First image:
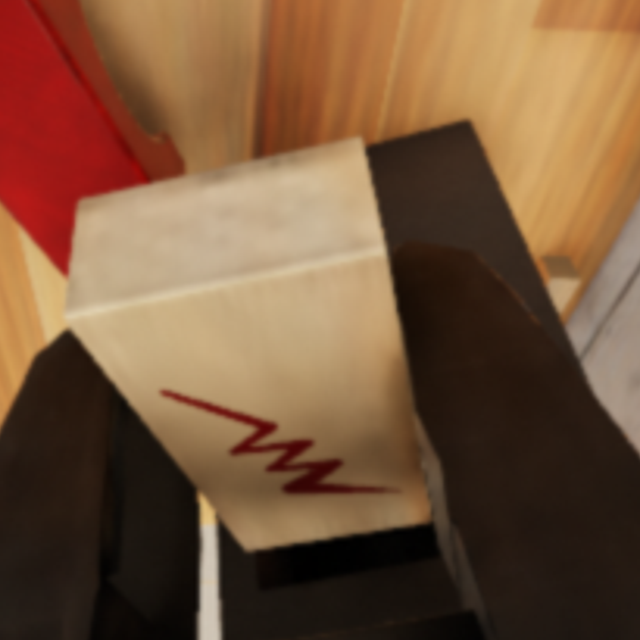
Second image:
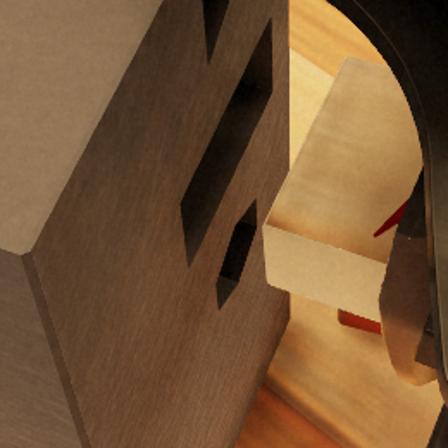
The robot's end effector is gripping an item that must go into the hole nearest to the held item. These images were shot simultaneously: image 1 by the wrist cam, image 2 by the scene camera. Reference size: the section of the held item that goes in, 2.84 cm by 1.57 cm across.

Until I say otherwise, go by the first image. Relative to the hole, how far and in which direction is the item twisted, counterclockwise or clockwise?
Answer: It's twisted 2° clockwise.
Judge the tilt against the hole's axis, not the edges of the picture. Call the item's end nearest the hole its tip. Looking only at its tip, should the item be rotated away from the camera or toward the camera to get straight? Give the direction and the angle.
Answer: Toward the camera, 4°
